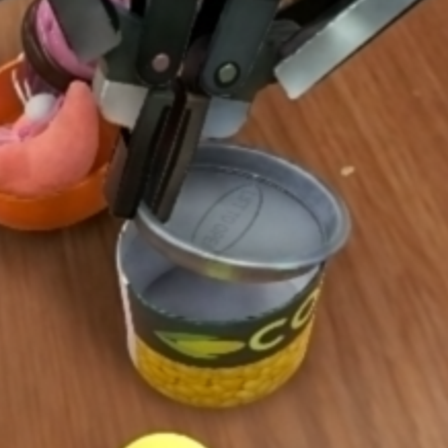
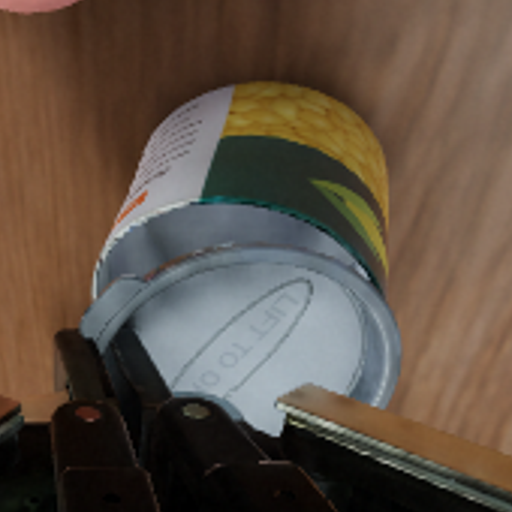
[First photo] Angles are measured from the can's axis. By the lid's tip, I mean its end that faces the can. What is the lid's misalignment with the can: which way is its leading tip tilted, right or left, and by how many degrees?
Left, 16 degrees
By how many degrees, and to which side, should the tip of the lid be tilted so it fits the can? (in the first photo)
16° to the right
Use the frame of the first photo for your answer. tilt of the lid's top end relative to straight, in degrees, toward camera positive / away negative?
-17°
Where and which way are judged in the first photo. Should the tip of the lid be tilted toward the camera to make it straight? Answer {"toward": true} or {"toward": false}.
{"toward": false}
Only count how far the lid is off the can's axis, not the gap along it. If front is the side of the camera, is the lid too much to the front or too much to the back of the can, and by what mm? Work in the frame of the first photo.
Too much to the front, 3 mm.
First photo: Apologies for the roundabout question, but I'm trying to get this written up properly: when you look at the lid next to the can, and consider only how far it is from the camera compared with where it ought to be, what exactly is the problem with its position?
It's too close to the camera
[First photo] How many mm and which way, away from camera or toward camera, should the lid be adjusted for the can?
3 mm away from the camera.
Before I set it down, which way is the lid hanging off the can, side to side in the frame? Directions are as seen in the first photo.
Right
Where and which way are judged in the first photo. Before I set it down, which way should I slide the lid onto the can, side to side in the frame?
Left
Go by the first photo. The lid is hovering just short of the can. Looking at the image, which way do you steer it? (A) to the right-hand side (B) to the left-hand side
B
